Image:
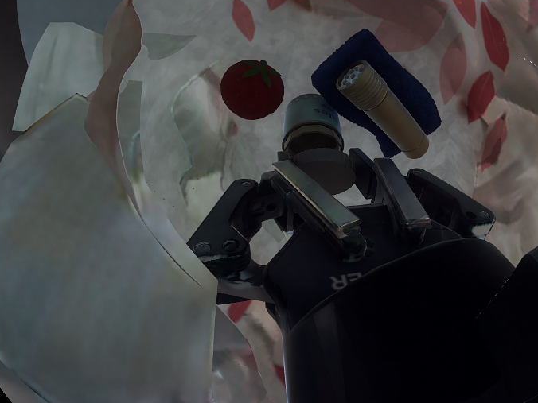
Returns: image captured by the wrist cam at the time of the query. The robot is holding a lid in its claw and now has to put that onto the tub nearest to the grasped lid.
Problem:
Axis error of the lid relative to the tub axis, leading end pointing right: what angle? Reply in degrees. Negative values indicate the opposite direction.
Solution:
2
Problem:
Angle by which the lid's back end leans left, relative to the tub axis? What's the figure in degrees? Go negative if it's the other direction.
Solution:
2
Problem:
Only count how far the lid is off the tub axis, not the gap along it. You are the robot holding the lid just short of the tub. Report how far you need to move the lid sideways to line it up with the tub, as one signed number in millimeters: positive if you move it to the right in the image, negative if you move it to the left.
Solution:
-4.7 mm
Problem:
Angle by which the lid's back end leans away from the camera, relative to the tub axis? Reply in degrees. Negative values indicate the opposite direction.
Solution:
10
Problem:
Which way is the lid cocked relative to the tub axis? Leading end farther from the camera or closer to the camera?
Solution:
Closer
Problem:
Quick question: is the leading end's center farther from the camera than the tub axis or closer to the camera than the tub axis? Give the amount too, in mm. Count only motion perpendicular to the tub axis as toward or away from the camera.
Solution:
Farther, 6.0 mm
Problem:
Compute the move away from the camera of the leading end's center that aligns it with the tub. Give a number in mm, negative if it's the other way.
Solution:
-6.0
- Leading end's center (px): (321, 169)
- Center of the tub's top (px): (313, 154)
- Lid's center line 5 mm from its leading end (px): (321, 174)
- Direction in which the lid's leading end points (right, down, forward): [0.08, -0.86, 0.50]
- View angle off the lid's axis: 57 degrees
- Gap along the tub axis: 9.1 mm
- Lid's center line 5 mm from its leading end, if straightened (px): (321, 174)
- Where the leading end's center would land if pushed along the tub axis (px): (320, 160)
